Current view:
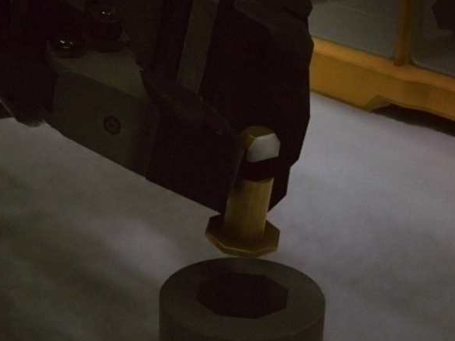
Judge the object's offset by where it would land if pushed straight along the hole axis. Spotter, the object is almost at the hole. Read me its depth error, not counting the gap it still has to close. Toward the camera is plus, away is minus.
-5 mm
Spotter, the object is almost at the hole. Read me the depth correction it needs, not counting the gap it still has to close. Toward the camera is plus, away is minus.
+5 mm
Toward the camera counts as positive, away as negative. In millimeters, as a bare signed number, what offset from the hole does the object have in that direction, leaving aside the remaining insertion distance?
-5
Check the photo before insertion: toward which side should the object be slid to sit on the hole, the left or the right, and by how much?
The right, 1 mm
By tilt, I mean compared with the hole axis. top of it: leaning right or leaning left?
right
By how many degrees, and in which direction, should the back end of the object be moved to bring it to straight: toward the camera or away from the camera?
6°, away from the camera
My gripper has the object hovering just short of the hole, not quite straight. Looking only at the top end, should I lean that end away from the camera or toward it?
Away from the camera.
